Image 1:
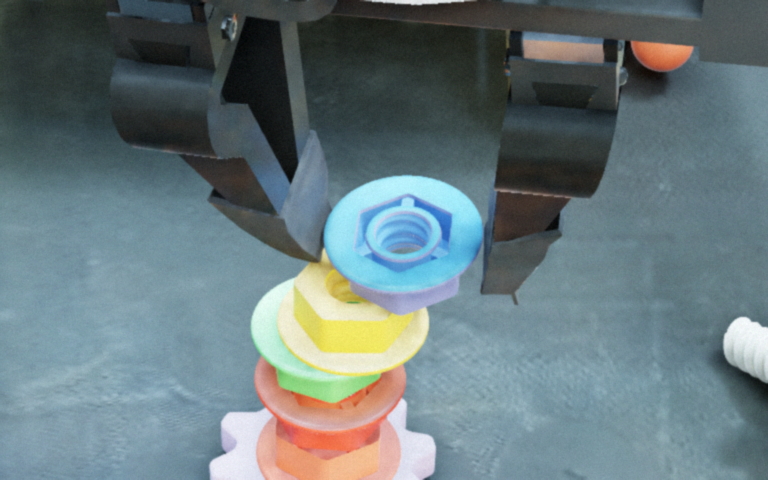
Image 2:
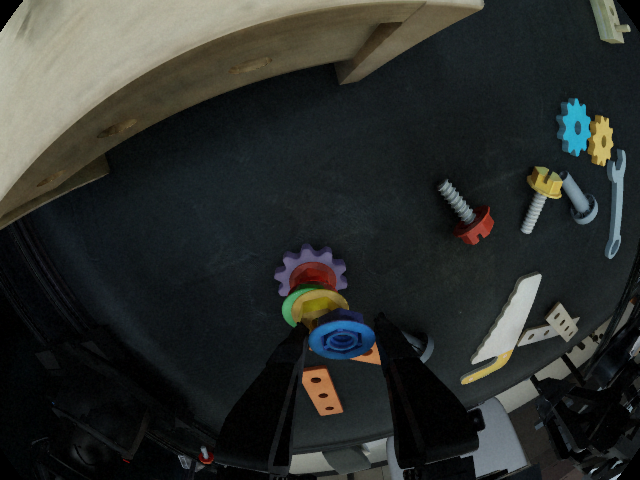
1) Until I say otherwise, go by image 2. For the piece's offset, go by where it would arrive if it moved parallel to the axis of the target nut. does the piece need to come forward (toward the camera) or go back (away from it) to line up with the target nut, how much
back, 3 mm

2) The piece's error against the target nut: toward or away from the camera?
Toward

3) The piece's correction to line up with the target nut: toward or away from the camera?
Away

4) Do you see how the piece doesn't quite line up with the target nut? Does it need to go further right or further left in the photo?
It needs to go further left.

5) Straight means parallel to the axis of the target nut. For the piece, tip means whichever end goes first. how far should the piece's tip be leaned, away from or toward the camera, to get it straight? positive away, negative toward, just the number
+6°

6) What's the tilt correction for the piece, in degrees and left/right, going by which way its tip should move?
4° left
